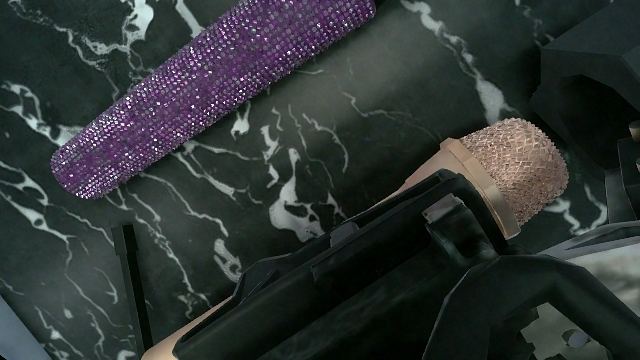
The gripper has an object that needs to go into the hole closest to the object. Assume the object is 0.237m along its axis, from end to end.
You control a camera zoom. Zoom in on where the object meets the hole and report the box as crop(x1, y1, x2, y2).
crop(390, 0, 640, 250)
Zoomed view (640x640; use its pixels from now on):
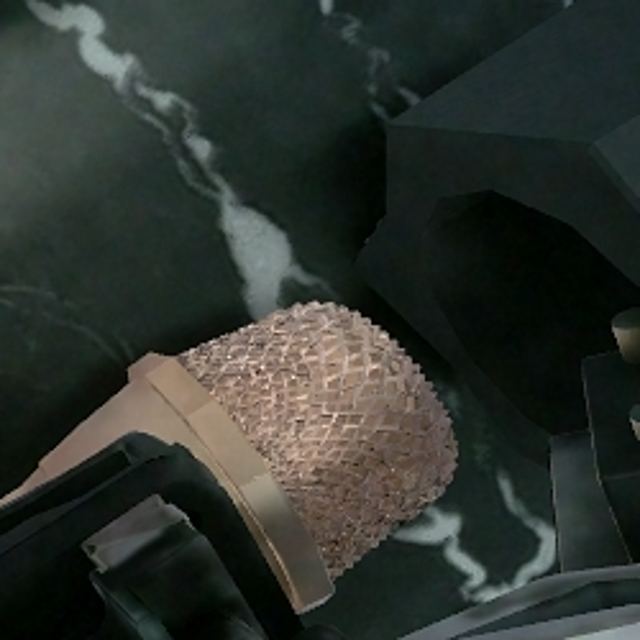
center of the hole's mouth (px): [544, 334]
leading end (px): [396, 378]
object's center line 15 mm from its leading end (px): [314, 427]
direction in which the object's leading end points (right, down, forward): [0.82, -0.54, -0.19]
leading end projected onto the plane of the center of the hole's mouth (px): [496, 320]
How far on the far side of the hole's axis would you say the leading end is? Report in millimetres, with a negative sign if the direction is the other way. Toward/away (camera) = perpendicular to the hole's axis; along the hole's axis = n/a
9
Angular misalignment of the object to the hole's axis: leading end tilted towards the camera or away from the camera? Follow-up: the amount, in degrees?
0 deg
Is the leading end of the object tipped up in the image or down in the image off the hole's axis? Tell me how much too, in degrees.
0 deg
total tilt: 0 deg
